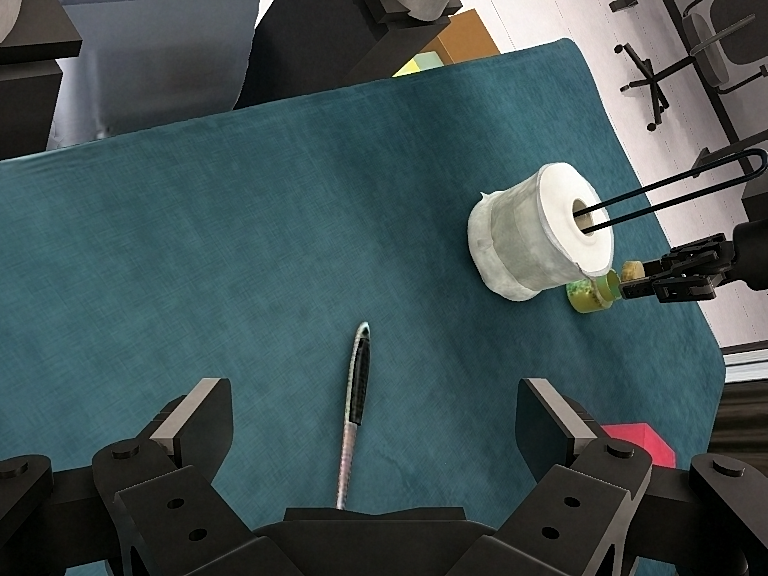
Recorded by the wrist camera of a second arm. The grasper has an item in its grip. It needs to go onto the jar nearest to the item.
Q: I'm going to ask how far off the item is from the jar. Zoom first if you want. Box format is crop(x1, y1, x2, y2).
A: crop(590, 220, 690, 320)
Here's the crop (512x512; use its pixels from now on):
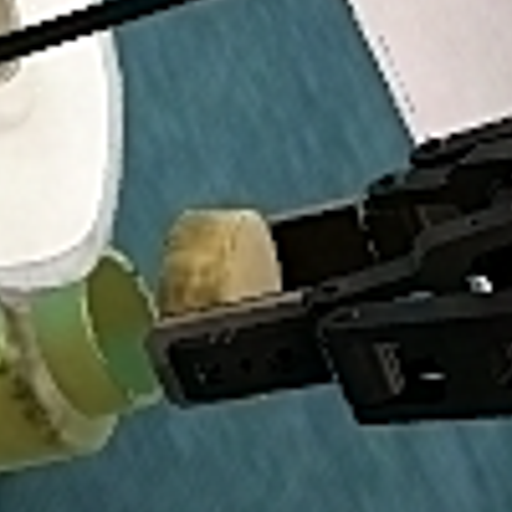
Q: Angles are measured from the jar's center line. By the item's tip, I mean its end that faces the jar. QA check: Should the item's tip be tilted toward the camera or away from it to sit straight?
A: The tip should be tilted 5° away from the camera.
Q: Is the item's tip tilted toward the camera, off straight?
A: Yes.
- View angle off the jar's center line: 67 degrees
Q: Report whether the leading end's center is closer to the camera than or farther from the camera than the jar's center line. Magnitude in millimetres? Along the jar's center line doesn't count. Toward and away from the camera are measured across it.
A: Hard to tell from this view: probably between 8.0 mm closer and 5.0 mm farther. I'd look again from closer, or from another side.
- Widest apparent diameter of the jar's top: 167 px
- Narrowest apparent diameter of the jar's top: 72 px
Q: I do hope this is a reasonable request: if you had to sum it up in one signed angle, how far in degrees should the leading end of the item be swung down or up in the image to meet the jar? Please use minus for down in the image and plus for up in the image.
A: -14°
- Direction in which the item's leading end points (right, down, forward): [-0.73, 0.03, 0.68]
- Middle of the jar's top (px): (124, 325)
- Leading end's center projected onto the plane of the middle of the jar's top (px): (123, 326)
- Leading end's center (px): (190, 307)
